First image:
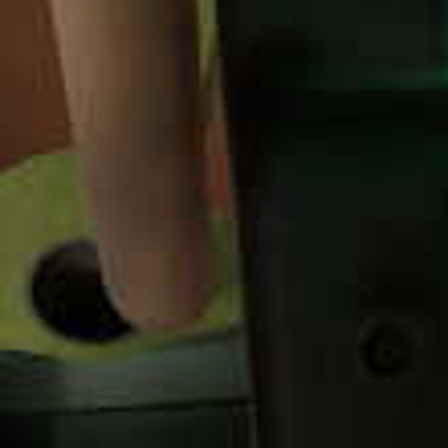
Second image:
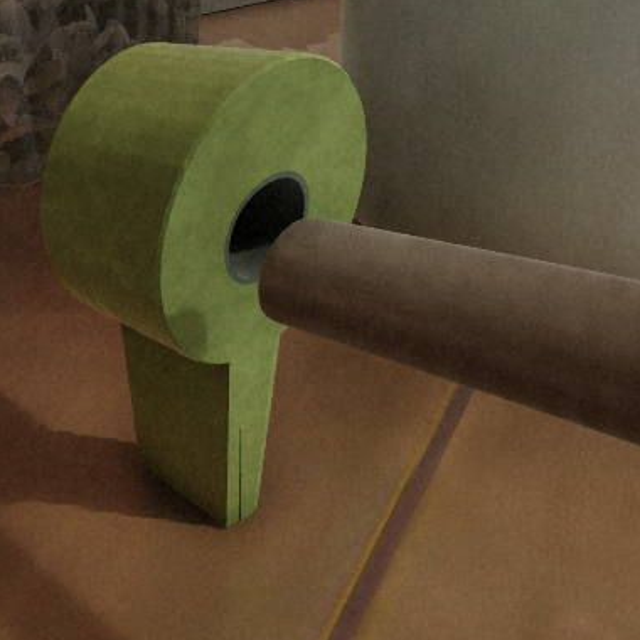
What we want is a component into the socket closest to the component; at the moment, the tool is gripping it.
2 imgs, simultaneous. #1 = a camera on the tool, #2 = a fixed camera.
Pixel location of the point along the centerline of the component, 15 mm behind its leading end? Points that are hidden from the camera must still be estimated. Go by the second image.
(401, 298)
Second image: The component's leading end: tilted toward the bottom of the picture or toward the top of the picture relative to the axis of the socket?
Down
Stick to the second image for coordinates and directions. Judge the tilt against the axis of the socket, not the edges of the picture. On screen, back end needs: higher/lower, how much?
Lower, 3°
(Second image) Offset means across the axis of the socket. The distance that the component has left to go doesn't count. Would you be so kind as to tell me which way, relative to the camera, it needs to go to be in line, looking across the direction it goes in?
Away from the camera
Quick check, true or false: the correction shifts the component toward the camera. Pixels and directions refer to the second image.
False
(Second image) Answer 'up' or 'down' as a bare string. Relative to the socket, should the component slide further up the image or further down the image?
up
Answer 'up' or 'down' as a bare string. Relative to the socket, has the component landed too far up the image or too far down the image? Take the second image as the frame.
down
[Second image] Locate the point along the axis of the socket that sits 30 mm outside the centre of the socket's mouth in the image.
(492, 297)
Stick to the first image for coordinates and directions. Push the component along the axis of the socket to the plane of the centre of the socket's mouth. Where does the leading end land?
(161, 325)
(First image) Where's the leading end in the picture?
(162, 293)
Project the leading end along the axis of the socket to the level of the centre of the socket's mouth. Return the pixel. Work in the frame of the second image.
(215, 244)
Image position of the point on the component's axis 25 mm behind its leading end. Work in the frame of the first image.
(148, 208)
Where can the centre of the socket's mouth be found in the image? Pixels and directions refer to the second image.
(267, 229)
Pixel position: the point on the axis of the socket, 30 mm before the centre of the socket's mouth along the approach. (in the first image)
(85, 190)
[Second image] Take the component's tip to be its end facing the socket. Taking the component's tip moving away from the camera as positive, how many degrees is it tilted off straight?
-3°
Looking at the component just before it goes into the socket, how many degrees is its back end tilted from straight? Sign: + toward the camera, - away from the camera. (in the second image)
-3°
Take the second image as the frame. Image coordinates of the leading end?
(279, 266)
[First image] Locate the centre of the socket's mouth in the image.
(89, 292)
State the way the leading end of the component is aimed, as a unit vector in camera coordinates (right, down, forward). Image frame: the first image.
[0.06, 0.46, 0.88]
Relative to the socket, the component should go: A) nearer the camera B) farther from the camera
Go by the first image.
B
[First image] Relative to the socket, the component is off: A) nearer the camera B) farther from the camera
A
